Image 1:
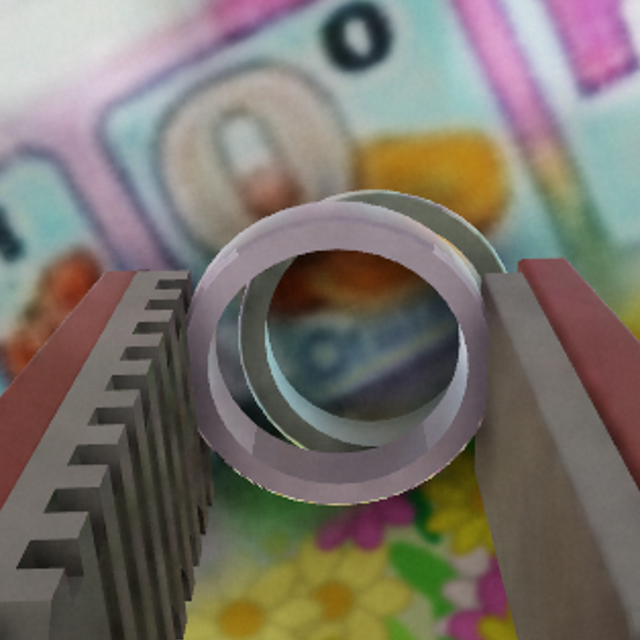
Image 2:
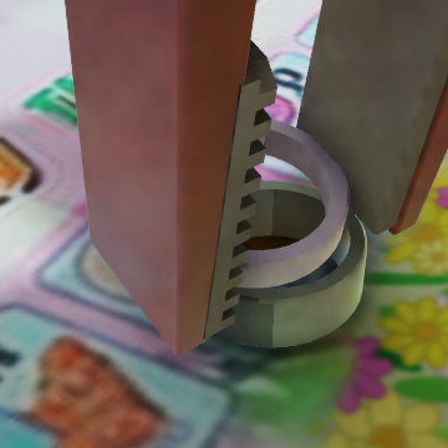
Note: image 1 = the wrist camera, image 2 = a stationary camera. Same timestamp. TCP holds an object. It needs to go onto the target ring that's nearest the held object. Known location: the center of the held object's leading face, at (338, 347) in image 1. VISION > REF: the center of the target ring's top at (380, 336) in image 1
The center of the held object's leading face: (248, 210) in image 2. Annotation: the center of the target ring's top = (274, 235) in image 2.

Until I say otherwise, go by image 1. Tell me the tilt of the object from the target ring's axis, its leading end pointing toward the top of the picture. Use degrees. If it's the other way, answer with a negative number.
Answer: 12.9

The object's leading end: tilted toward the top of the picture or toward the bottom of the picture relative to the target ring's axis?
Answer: Up

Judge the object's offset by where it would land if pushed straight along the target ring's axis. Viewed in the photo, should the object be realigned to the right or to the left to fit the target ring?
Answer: Right

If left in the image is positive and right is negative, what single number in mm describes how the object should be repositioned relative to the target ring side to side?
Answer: -4.0 mm

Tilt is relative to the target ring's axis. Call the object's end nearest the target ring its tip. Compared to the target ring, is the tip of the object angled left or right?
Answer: Right.

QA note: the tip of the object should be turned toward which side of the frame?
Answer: Left

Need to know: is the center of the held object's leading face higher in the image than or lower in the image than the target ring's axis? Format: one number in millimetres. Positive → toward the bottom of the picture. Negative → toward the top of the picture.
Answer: -0.2

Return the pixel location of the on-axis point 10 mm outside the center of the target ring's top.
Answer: (394, 359)

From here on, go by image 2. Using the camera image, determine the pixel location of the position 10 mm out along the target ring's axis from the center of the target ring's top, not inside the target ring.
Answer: (277, 174)

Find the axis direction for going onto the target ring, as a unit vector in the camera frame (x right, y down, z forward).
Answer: [-0.13, 0.81, 0.58]

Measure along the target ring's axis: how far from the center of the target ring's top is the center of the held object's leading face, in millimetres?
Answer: 5.9 mm

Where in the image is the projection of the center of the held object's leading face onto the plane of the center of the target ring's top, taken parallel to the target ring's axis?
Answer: (247, 246)

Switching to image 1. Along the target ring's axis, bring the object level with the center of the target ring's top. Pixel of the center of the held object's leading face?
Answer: (334, 334)

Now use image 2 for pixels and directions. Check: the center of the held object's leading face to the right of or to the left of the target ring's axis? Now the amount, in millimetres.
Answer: Left, 3.4 mm

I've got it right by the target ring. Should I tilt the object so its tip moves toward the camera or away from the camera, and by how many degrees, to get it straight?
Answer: Tip toward the camera, 12.4°

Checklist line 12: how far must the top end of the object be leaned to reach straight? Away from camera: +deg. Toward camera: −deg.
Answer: 12.4°

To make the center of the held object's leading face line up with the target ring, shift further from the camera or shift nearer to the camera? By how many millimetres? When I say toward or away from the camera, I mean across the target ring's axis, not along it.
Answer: Further, 2.2 mm
